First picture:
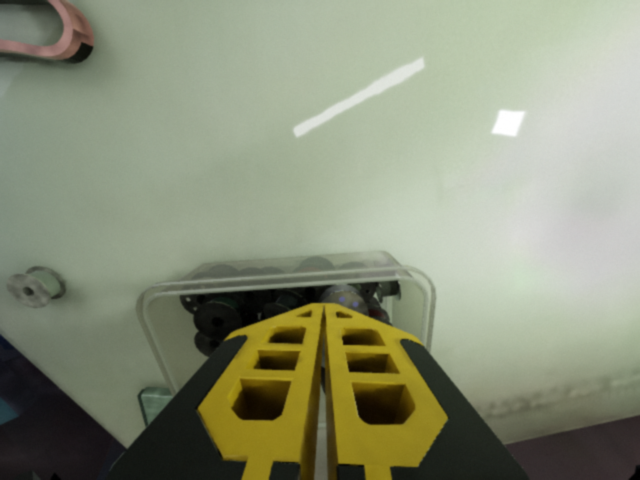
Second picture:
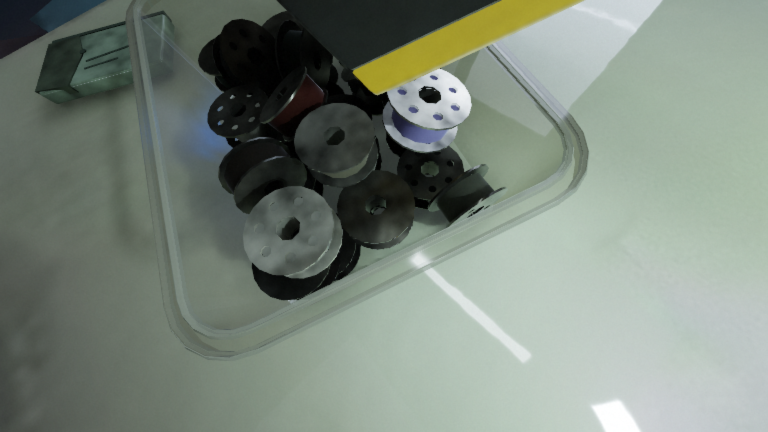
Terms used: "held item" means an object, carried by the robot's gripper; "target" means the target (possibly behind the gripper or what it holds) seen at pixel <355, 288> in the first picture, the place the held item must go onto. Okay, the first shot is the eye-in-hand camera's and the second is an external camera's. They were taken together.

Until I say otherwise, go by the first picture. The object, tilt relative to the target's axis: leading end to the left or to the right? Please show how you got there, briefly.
Leading end at x=341, y=306
10 mm back along its center line: x=343, y=316
If it were straight, that would be at x=343, y=321
The difference has a component of 1.2 px to the right
At about 2.46 px/mm, that's 1.2 / 2.46 = 0.5 mm
Its tail end leans asin(0.5 / 10) = 3° that way, so its leading end points to the left
Final answer: Left
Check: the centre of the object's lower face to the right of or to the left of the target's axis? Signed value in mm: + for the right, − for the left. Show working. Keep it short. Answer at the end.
Leading end at x=341, y=306, target at x=355, y=288
Gap along the axis ≈ 13.6 mm
Pushed straight on, it lands at x=339, y=289
Its miss has a component of 16.0 px to the left
Scale that way ≈ 2.01 px/mm
Offset = 16.0 / 2.01 = 8.0 mm
Final answer: -8.0
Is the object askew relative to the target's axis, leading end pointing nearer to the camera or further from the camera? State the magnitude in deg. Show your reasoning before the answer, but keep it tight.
If it were straight, the object would be seen about 37° from end-on
It's seen about 24° from end-on
Its tail end leans 37 - 24 = 13° nearer to the camera, so its leading end points further from the camera
Final answer: Further, 13 degrees
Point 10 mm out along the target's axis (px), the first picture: x=358, y=300
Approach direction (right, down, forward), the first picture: [0.01, -0.36, 0.93]
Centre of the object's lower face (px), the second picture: x=419, y=121
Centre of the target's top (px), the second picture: x=430, y=169
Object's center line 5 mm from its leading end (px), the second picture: x=425, y=107
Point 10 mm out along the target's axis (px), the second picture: x=433, y=150
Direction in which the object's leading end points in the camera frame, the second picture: [-0.14, 0.39, 0.91]
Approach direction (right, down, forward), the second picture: [0.08, 0.32, 0.94]
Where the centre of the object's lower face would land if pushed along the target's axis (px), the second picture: x=417, y=150
